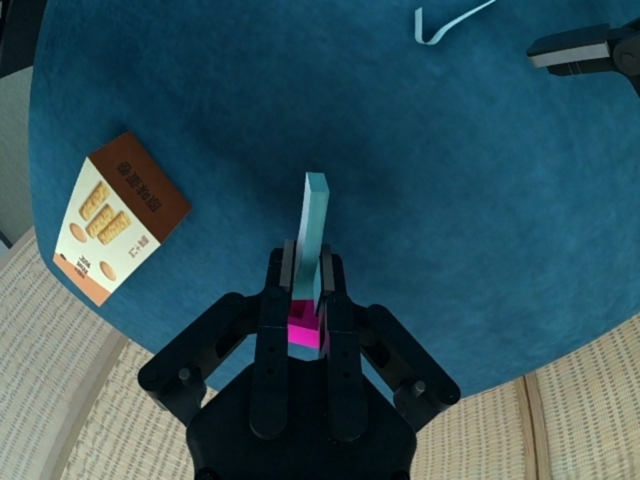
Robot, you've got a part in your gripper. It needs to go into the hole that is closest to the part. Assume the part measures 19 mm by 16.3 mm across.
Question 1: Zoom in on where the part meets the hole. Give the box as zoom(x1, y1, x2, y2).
zoom(220, 160, 420, 360)
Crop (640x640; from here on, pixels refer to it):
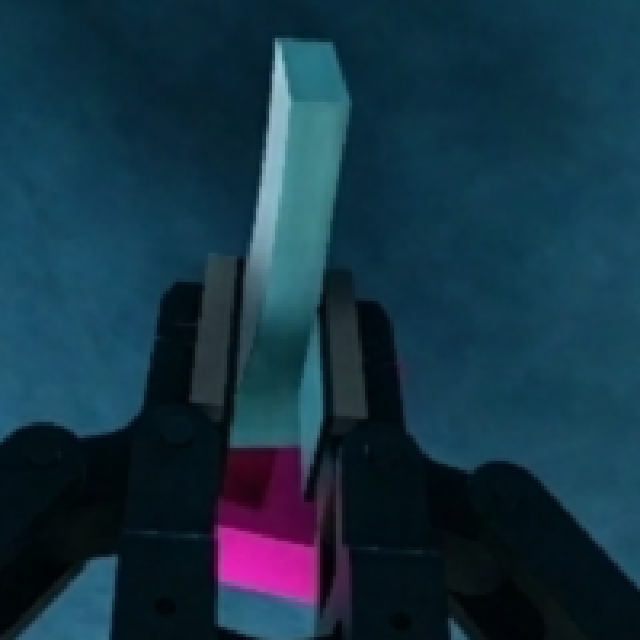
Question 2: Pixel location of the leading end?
[253, 409]
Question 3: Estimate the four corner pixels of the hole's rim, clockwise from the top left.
[210, 427], [280, 443], [261, 509], [187, 491]
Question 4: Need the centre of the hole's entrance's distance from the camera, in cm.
21.9 cm
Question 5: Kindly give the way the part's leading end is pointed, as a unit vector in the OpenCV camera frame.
[-0.14, 0.76, 0.63]
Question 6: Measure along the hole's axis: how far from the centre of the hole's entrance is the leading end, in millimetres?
32 mm
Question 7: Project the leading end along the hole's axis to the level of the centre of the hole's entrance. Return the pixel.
[242, 501]
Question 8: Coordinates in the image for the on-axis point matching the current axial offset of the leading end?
[244, 373]
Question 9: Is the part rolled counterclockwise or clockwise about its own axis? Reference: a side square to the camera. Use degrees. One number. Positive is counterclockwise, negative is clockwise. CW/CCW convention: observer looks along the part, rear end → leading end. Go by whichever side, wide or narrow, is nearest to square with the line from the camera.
10.2
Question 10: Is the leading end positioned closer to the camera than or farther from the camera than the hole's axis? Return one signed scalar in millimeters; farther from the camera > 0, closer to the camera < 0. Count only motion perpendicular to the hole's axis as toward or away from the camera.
-9
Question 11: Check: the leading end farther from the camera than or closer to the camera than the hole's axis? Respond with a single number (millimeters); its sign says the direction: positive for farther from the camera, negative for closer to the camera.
-9
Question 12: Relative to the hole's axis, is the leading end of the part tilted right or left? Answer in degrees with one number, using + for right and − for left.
-0.5
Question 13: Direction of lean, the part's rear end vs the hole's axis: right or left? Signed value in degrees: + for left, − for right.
-0.5
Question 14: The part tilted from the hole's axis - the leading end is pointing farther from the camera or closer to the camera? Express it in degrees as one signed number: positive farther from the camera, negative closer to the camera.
-0.8
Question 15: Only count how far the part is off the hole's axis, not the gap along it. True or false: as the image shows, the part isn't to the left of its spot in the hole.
True
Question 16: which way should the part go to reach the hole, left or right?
left
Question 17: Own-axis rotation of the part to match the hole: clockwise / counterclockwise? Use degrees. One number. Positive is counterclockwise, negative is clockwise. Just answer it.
-17.7
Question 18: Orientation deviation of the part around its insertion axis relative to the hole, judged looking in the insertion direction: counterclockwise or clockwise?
counterclockwise
